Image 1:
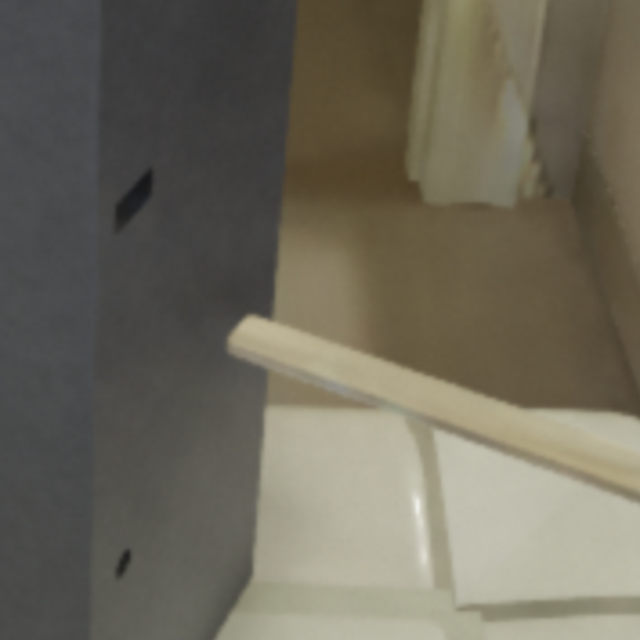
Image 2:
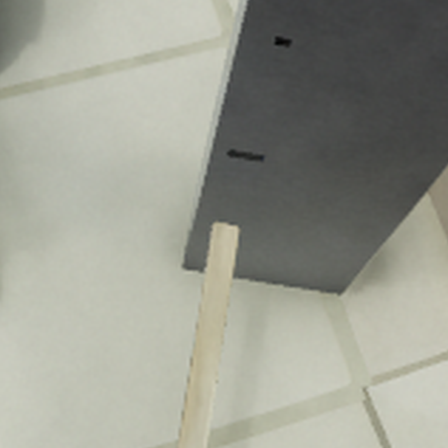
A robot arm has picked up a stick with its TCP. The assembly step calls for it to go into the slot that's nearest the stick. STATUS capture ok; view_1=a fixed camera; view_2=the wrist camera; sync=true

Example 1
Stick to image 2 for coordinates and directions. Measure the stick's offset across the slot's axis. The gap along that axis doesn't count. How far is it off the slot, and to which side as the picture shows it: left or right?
1.7 mm to the left
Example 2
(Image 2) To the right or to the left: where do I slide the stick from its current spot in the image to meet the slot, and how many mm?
To the right, 1.7 mm
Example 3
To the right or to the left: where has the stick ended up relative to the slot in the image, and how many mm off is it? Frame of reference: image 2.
To the left, 1.7 mm
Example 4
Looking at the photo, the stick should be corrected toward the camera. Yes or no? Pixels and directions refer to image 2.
Yes
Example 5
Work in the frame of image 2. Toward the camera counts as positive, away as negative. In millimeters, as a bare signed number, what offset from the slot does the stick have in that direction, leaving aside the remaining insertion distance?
-8.9
